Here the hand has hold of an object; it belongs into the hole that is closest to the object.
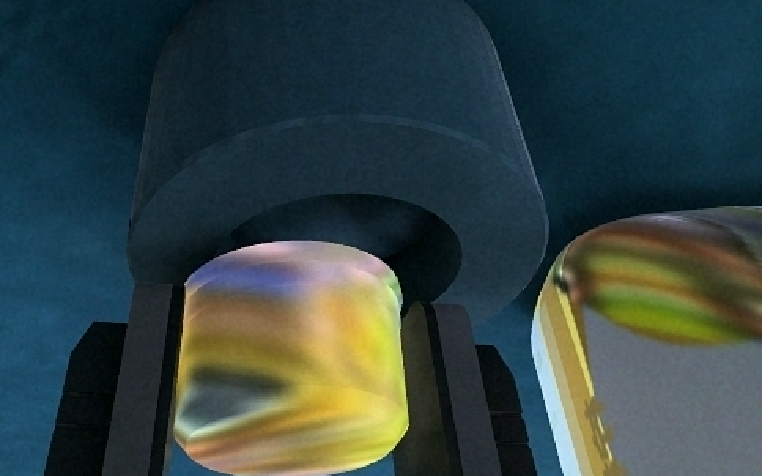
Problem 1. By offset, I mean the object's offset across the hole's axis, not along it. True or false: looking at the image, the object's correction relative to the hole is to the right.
True
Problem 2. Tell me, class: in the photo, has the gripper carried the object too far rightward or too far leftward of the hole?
It has carried it too far leftward.
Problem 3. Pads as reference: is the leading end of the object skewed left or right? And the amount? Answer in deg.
Left, 1°
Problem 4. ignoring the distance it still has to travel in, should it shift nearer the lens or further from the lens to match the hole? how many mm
nearer the lens, 2.0 mm
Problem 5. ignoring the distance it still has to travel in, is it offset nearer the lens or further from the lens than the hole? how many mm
further from the lens, 2.0 mm
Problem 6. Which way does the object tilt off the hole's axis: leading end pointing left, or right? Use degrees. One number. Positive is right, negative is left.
0
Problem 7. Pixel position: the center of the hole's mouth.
(336, 273)
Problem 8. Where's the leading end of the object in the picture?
(290, 302)
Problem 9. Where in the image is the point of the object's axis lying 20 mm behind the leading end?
(292, 422)
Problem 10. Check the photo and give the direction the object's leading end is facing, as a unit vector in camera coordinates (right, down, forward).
[-0.03, -0.82, 0.57]
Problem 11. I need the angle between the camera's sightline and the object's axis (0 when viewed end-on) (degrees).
59°
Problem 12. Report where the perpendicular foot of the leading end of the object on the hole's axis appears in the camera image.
(337, 293)
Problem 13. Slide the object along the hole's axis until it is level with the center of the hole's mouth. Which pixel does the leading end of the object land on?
(290, 282)
